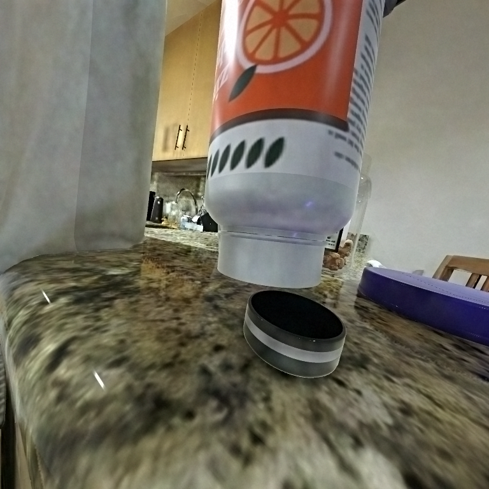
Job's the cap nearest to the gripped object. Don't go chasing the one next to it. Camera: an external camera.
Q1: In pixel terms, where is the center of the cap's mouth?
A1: x=293, y=308
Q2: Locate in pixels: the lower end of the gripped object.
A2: x=266, y=272
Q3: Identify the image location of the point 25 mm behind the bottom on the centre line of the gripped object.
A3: x=274, y=204
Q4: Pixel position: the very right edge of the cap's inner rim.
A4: x=341, y=322
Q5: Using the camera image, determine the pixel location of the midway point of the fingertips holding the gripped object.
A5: x=290, y=42
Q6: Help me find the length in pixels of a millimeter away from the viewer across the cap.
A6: 1.0
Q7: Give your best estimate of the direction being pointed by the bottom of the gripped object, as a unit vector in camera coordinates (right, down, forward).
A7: [-0.11, 0.99, 0.06]
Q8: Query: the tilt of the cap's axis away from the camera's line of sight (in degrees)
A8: 67
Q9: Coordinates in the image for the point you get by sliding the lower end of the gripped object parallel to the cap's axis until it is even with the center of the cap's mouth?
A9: x=259, y=311
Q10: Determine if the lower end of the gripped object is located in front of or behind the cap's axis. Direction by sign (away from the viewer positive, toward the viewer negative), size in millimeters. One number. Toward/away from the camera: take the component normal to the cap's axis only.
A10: -11.1
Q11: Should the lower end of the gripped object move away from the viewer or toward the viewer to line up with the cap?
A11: Away
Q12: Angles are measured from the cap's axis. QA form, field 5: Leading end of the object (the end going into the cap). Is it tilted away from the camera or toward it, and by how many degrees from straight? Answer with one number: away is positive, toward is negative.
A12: -2°
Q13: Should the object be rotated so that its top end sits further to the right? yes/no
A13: yes
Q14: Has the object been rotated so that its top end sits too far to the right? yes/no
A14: no
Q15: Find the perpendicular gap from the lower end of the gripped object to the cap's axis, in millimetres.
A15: 17.2
